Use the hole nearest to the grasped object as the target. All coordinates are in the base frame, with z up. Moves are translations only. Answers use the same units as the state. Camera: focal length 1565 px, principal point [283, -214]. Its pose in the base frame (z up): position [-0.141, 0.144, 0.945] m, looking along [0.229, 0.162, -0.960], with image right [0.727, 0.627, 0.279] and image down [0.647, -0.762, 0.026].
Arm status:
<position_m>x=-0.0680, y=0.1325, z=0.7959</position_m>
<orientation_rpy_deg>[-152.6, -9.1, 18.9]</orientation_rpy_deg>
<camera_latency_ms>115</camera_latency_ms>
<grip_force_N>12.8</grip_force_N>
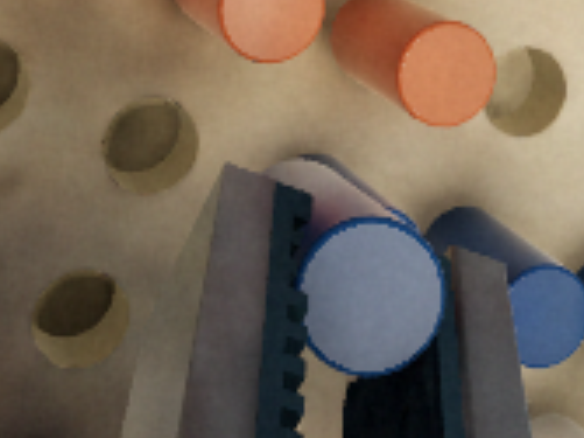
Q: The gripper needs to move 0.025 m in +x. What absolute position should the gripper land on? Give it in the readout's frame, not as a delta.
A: x=-0.0430, y=0.1325, z=0.7959
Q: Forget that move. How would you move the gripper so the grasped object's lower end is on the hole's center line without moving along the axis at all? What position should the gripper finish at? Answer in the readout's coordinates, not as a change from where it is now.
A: x=-0.0718, y=0.1256, z=0.7959
